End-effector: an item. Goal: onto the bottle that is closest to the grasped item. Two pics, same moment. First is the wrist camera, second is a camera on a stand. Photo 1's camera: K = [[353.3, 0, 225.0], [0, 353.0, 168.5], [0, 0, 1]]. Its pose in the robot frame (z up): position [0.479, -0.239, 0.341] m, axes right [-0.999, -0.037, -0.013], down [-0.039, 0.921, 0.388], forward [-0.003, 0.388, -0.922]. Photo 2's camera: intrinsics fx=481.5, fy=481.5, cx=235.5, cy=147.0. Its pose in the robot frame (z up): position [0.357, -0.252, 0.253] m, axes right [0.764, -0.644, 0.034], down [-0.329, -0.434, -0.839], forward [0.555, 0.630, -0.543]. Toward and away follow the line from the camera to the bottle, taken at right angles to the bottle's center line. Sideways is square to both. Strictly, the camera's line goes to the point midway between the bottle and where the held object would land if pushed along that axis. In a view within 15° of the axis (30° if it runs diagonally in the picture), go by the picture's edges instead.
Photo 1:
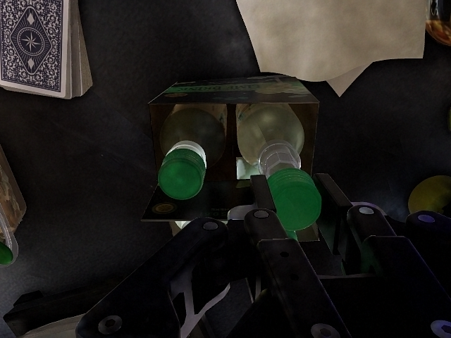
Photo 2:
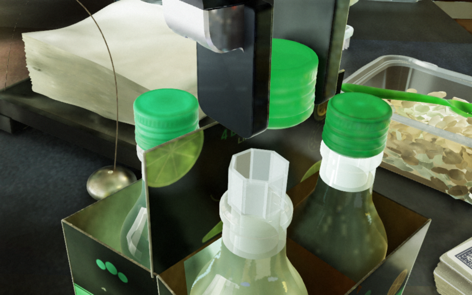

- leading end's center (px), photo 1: (287, 190)
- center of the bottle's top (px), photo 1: (283, 176)
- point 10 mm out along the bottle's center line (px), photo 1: (286, 184)
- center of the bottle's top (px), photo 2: (259, 165)
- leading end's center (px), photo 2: (270, 109)
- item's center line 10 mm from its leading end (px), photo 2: (272, 79)
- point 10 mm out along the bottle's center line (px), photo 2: (261, 138)
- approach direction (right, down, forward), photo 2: [-0.03, 0.84, 0.54]
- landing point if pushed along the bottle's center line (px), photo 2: (265, 166)
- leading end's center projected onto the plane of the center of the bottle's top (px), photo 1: (282, 173)
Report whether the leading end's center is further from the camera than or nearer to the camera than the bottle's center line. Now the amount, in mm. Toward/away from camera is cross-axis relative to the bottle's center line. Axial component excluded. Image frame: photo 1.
nearer, 2.2 mm
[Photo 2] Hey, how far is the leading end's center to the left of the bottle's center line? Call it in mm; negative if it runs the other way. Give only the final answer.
-2.0
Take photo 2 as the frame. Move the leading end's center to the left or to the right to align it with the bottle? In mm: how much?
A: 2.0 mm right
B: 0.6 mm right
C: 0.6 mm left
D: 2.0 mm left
D
